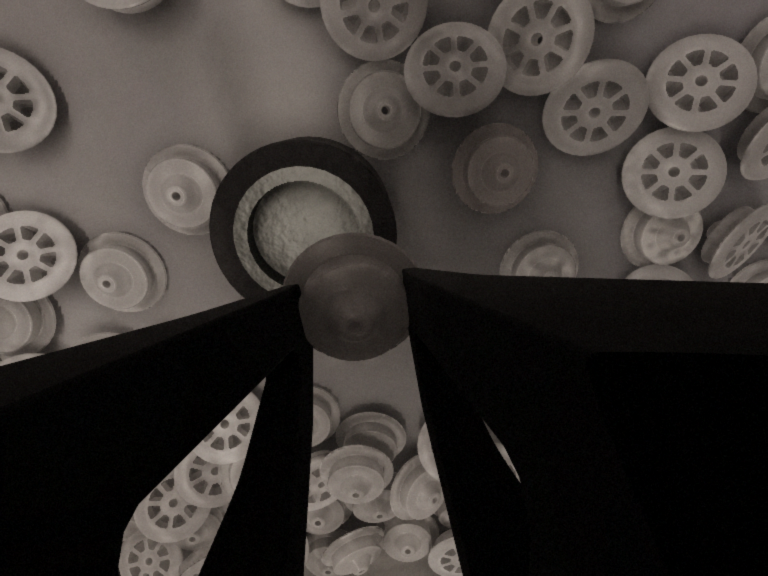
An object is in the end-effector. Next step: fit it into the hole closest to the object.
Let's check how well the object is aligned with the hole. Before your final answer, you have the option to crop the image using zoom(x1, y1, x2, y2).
zoom(150, 80, 510, 440)
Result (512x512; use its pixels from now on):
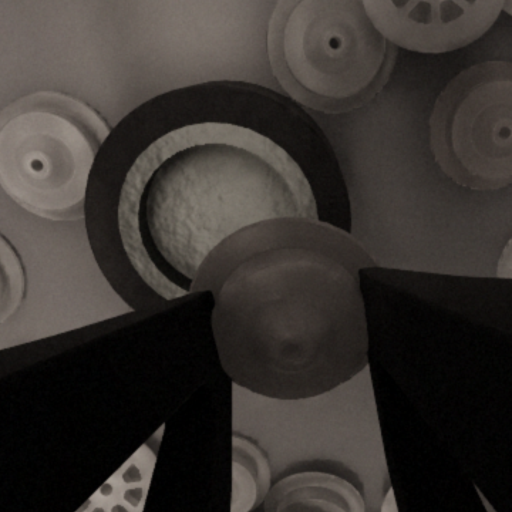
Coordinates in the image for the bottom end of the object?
(290, 309)
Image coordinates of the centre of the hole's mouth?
(219, 224)
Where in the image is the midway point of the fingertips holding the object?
(293, 322)
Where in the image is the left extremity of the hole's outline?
(139, 203)
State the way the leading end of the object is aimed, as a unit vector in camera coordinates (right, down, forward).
[-0.07, -0.45, 0.89]
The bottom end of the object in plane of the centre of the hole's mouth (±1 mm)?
No
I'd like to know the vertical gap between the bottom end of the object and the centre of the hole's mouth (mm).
36.9
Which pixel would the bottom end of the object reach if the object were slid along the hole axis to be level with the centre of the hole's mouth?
(294, 238)
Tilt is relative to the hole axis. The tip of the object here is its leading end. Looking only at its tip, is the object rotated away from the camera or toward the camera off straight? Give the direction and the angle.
Toward the camera, 5°
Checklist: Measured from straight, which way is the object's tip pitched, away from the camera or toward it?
The tip is pitched 5° toward the camera.
